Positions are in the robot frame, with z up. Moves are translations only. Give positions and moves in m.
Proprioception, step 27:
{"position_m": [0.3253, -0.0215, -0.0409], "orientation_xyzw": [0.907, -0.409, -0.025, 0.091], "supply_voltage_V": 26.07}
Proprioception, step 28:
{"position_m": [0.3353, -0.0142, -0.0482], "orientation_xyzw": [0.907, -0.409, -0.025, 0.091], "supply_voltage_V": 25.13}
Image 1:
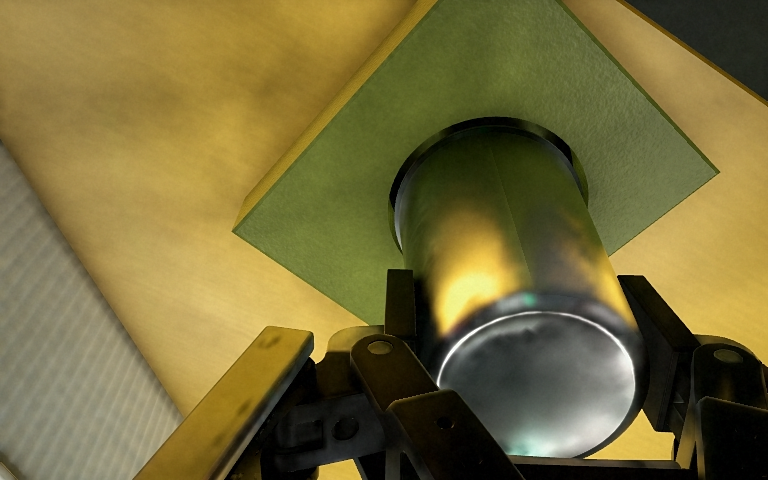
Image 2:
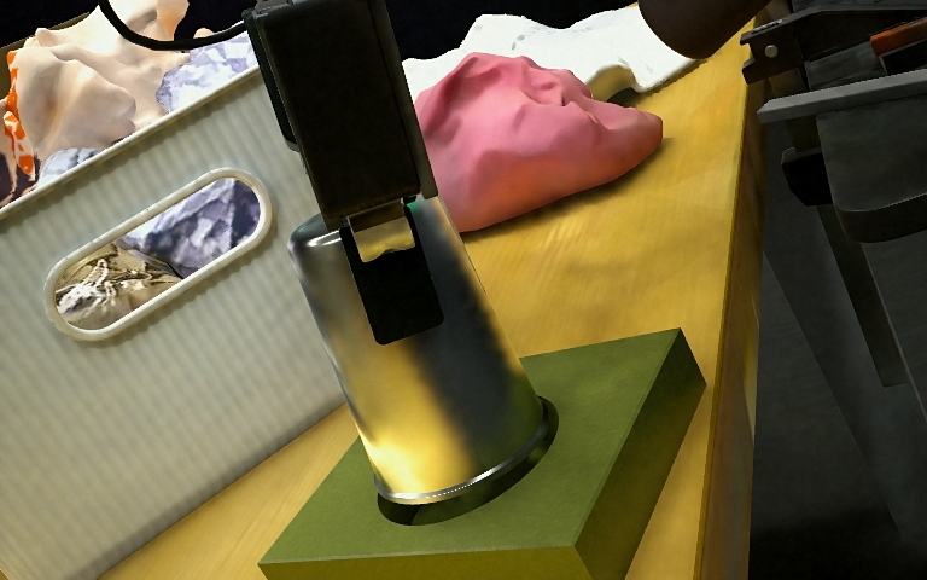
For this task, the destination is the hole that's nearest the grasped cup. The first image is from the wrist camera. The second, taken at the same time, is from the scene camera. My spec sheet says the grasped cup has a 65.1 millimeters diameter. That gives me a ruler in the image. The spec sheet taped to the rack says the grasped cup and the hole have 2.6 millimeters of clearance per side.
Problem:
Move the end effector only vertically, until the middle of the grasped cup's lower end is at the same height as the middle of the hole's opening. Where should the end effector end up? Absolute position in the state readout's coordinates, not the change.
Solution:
[0.3353, -0.0142, -0.0518]
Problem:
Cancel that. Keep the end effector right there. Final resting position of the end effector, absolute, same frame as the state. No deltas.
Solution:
[0.3353, -0.0142, -0.0482]
